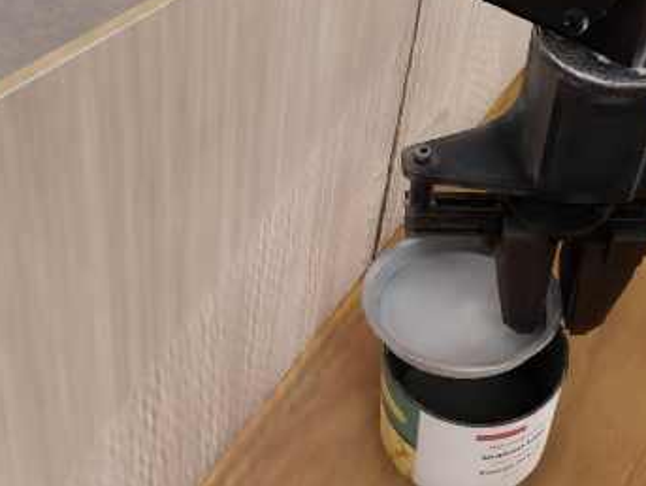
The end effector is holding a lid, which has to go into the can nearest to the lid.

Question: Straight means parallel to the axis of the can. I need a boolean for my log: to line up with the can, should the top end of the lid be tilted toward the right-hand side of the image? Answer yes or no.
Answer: yes
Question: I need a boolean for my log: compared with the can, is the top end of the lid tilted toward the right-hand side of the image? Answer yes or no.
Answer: no
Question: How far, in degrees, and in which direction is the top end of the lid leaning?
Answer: 2° to the left
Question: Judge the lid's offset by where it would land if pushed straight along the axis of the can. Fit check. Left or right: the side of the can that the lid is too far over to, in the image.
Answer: Left
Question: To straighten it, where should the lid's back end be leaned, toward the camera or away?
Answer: It should be leaned toward the camera.
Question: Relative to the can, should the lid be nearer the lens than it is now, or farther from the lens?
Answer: Nearer
